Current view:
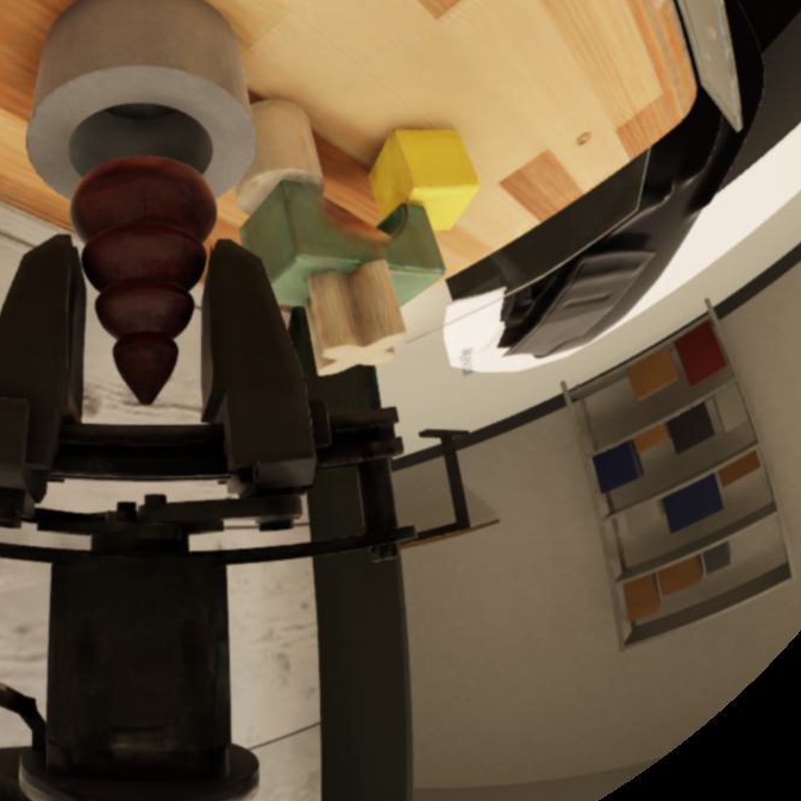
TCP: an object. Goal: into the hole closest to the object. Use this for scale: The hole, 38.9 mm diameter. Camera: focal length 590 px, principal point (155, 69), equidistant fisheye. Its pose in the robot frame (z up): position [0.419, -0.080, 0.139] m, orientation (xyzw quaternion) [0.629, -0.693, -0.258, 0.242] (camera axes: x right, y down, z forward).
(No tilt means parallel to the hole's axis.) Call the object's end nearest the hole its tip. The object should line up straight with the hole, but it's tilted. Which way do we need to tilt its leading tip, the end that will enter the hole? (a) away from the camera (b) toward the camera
a

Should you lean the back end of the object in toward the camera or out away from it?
toward

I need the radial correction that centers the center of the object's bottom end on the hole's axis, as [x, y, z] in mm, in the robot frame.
[-7.1, 1.5, 0.0]

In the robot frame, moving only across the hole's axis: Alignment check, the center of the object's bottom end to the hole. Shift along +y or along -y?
+y

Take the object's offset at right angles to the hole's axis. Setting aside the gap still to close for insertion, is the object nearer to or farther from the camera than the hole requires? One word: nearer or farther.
nearer

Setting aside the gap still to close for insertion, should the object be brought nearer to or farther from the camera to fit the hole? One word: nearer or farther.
farther

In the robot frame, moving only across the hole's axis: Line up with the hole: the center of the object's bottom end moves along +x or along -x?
-x

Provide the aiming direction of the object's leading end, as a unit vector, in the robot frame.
[0.07, 0.01, -1.00]

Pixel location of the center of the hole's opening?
(140, 154)

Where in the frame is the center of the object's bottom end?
(142, 188)

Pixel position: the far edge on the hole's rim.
(140, 197)

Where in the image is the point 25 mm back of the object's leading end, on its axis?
(144, 283)

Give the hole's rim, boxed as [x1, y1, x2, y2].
[68, 103, 212, 196]

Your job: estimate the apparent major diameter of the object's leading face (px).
126

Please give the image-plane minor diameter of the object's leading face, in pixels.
69

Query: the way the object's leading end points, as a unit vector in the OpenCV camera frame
[-0.02, -0.71, 0.70]

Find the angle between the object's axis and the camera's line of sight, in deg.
56.9

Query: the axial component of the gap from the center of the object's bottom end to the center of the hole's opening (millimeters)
17
